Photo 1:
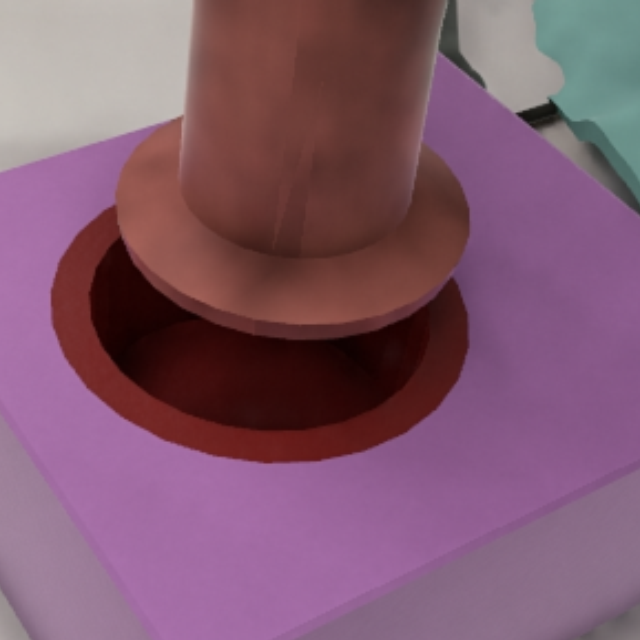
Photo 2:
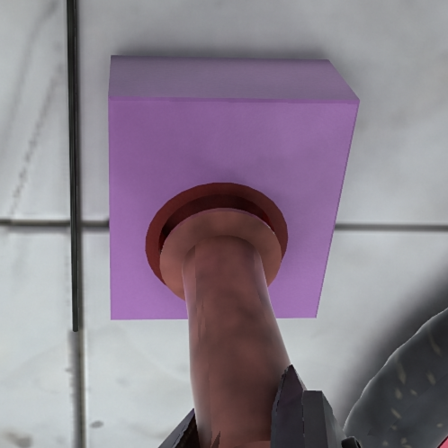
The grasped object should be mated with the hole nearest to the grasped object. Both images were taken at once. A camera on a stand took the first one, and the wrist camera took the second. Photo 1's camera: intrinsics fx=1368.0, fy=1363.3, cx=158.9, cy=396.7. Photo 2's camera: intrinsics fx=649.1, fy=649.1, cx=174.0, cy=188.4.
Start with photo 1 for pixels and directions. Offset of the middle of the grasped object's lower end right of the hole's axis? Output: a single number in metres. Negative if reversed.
0.002

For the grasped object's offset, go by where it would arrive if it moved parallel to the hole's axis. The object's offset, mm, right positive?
2 mm

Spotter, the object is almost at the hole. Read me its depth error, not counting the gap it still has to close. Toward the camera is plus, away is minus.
-3 mm

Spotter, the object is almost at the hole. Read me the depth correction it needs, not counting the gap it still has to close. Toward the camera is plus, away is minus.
+3 mm

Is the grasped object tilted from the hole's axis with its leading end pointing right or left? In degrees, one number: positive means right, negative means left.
1.4

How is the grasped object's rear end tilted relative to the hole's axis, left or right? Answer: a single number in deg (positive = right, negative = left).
-1.4
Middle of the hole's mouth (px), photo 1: [259, 303]
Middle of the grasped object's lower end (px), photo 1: [289, 219]
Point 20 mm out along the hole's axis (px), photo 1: [278, 180]
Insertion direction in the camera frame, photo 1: [-0.05, 0.68, 0.73]
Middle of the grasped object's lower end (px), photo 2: [219, 256]
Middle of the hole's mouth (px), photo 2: [216, 244]
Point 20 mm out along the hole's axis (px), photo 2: [223, 277]
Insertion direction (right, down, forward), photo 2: [-0.06, -0.51, 0.86]
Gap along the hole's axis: 0.012 m
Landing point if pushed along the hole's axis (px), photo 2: [215, 237]
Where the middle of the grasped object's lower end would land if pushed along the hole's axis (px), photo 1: [278, 292]
